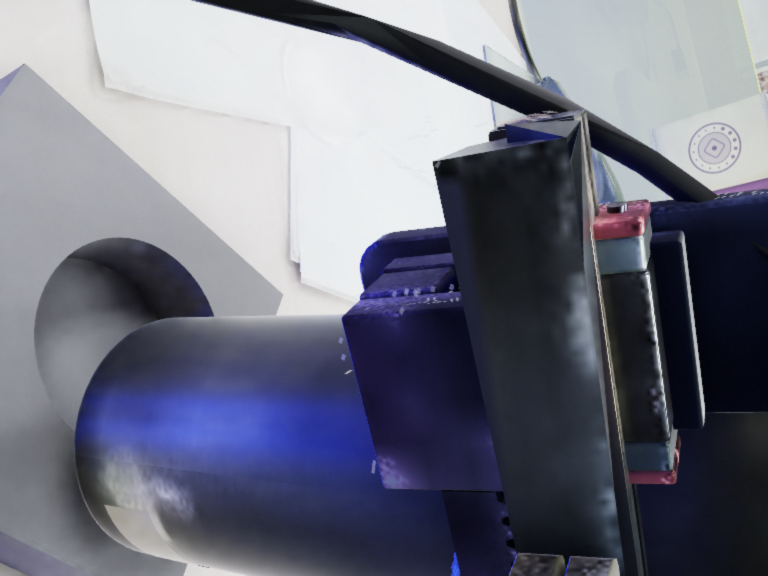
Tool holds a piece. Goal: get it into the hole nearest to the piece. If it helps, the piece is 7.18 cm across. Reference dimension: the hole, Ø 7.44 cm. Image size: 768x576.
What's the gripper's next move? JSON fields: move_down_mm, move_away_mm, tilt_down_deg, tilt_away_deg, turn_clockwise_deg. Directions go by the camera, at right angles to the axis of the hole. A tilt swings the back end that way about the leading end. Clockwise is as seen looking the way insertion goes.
{"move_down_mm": -29.9, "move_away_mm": 9.6, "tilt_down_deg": -10, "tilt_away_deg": -1, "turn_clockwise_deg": 0}
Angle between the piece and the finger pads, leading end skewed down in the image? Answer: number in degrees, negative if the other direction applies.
0.6
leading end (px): (168, 432)
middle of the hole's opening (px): (137, 344)
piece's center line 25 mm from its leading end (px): (226, 438)
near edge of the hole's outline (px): (36, 362)
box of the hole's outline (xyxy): [34, 238, 220, 456]
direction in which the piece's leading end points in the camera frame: [-0.82, 0.03, 0.56]
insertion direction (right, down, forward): [-0.79, 0.21, 0.57]
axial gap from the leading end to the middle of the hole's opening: 18.8 mm
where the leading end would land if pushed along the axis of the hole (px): (131, 439)
